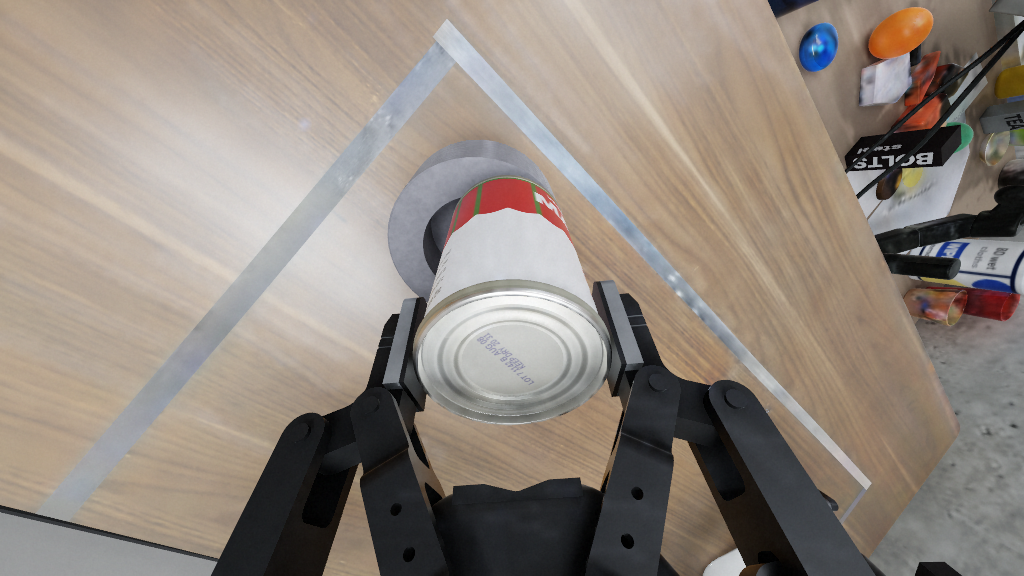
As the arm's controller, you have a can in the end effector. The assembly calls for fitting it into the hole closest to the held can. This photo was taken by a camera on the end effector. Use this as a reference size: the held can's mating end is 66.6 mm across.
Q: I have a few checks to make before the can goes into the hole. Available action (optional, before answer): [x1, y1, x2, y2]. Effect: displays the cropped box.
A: [260, 70, 640, 450]
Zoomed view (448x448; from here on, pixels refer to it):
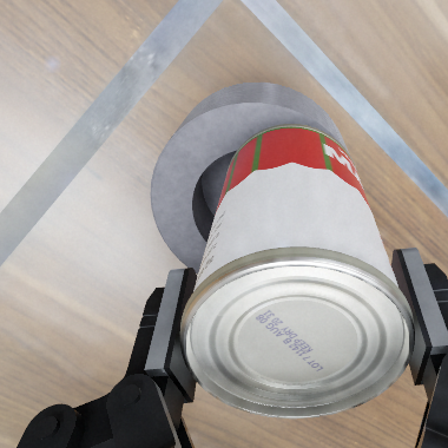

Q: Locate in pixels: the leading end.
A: (292, 191)

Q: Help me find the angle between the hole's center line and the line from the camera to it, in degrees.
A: 28 deg

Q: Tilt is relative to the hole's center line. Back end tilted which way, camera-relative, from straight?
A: Away from the camera.

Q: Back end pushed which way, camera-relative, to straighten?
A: Toward the camera.

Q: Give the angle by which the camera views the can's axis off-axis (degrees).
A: 27 deg

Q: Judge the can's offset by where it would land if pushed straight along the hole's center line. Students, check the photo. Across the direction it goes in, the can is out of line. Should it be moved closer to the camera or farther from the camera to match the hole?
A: Farther

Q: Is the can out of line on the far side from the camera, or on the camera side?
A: On the camera side, 14.3 mm.

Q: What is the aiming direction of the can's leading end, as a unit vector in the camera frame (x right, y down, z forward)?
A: [-0.03, -0.59, 0.81]

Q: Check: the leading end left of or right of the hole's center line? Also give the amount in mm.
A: right, 17.3 mm

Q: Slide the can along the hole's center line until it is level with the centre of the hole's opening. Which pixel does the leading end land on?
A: (292, 188)

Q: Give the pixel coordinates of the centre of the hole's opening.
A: (257, 212)

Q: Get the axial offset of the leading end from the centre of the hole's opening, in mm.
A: 3.3 mm
